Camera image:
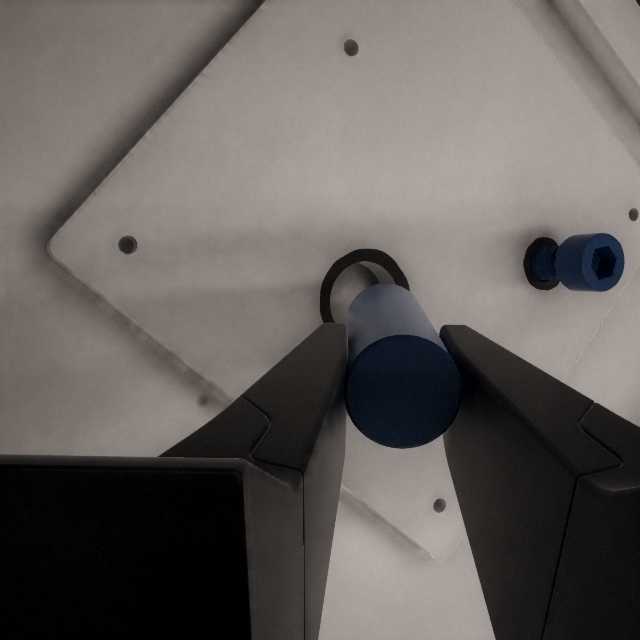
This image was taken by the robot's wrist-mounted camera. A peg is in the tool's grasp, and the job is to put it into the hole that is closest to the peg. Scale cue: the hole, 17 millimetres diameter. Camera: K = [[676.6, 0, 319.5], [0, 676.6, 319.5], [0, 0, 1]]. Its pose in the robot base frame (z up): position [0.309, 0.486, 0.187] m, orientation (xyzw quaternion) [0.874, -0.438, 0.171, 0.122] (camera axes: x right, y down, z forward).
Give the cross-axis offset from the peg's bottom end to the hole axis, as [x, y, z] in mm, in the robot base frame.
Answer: [2.6, 3.2, 0.0]
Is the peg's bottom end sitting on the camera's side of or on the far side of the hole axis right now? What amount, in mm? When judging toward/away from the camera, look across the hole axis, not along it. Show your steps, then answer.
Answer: Leading end at (384, 321), hole at (366, 301)
Gap along the axis ≈ 6.4 mm
Pushed straight in, it lands at (370, 319)
Its miss has a component of 6.0 px away from the camera
Scale that way ≈ 4.12 px/mm
Offset = 6.0 / 4.12 = 1.5 mm
=> far side, 1.5 mm
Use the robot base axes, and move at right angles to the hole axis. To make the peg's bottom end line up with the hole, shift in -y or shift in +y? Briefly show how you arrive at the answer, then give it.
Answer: Move down in the image ≈ -3.8 mm, along [-0.86, -0.51, 0.00]
Move away from the camera ≈ -1.5 mm, along [0.51, -0.86, 0.00]
y: -3.8 × -0.51 + -1.5 × -0.86 = 3.2 mm
=> +y
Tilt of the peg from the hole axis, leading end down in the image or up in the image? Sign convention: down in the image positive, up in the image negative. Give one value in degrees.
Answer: -10
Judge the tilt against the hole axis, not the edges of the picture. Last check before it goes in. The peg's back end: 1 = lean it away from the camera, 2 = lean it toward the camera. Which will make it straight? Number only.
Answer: 1
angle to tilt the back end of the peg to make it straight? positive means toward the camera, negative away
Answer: -26°
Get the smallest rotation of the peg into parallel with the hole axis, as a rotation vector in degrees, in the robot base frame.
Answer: [17, 22, 0]
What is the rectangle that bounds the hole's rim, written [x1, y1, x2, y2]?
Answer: [329, 261, 400, 341]
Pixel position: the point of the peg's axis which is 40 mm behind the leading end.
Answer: (397, 372)
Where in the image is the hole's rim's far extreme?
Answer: (400, 305)
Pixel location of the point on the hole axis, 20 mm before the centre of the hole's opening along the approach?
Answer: (416, 305)
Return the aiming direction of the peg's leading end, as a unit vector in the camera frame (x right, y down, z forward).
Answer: [0.05, -0.19, 0.98]
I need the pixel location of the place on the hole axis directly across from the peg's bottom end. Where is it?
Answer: (380, 302)
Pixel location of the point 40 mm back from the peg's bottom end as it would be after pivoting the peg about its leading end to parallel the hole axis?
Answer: (514, 338)
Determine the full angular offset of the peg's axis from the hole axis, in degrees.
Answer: 27°
